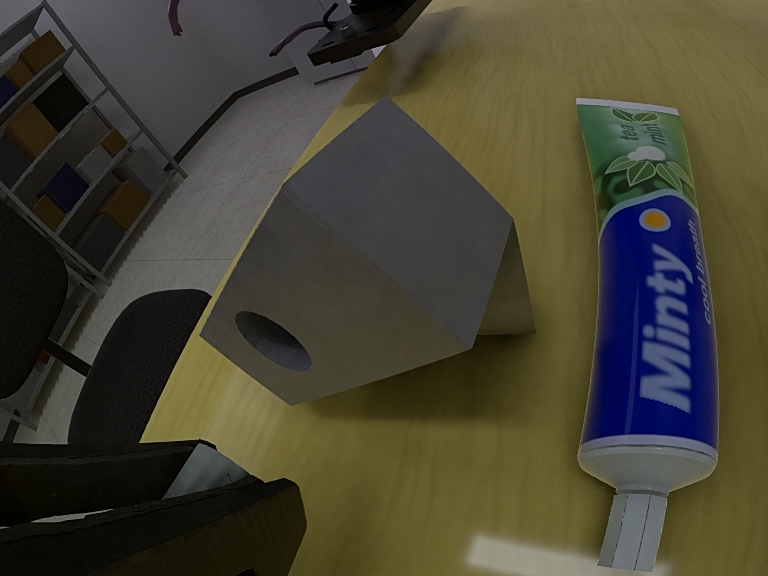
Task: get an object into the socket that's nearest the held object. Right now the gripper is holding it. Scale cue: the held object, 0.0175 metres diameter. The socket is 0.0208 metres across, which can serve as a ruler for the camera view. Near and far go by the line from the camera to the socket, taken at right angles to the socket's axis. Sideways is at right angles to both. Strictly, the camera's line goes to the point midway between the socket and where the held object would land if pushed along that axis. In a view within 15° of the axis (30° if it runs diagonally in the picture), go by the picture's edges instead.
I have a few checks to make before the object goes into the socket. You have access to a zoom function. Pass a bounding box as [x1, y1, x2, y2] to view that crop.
[110, 200, 470, 560]
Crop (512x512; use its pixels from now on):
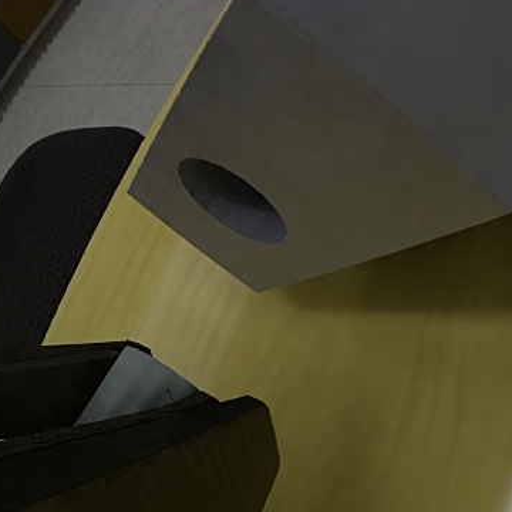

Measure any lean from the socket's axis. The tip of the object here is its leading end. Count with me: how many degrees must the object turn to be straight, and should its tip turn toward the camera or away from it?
5 degrees, toward the camera.

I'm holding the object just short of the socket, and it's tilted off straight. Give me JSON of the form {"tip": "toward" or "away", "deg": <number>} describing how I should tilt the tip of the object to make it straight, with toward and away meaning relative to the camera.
{"tip": "toward", "deg": 5}

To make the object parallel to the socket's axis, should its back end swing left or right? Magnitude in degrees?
Right, 4 deg

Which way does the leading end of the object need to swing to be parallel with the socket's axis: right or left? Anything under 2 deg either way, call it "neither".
Left

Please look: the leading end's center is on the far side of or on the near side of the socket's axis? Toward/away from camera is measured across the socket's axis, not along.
Near side

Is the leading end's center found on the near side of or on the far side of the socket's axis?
Near side

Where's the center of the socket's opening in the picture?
x=230, y=203

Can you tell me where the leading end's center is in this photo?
x=182, y=387

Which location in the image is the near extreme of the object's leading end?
x=192, y=381

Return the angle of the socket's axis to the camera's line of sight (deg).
68 deg

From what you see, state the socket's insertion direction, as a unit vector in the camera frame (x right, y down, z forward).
[0.40, -0.69, 0.61]

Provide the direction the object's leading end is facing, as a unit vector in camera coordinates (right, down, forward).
[0.43, -0.60, 0.68]

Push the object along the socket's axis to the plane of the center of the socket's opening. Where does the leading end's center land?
x=290, y=215
